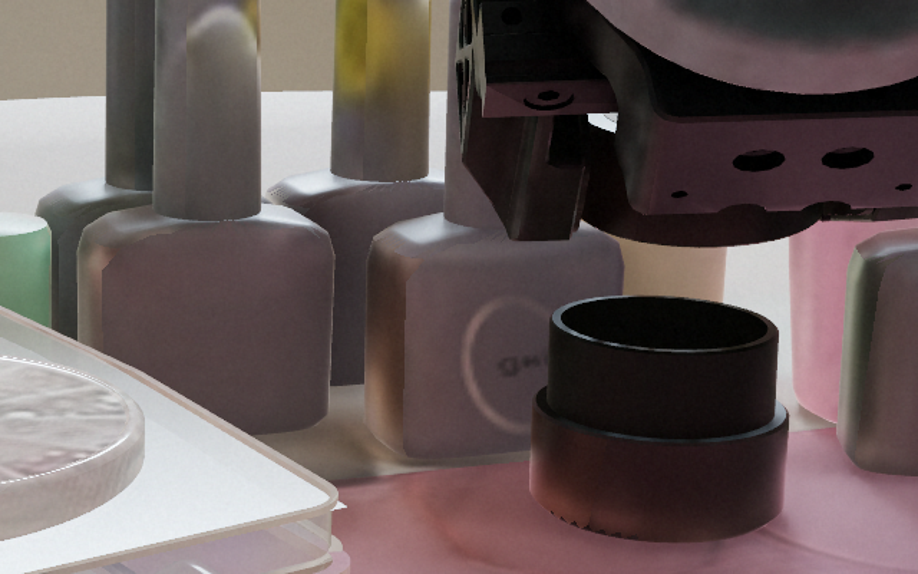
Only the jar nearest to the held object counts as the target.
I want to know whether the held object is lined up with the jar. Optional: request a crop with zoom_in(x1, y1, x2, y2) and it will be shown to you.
zoom_in(458, 50, 918, 510)
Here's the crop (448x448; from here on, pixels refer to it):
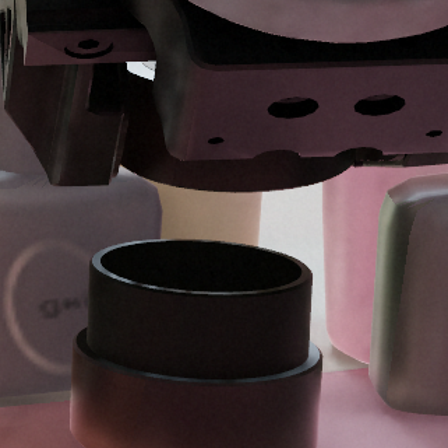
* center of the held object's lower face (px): (234, 155)
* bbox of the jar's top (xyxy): [89, 237, 312, 294]
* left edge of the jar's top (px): (88, 257)
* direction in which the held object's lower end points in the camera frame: [0.02, 0.94, 0.34]
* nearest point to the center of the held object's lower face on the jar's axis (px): (205, 182)
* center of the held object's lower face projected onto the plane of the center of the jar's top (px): (229, 233)

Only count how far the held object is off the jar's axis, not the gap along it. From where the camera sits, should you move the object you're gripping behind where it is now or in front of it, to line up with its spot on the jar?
In front

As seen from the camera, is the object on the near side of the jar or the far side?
far

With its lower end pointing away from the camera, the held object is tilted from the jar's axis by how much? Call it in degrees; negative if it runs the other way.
6

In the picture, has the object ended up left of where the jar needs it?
No

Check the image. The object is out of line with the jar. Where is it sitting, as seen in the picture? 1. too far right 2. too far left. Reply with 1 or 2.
1
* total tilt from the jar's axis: 6°
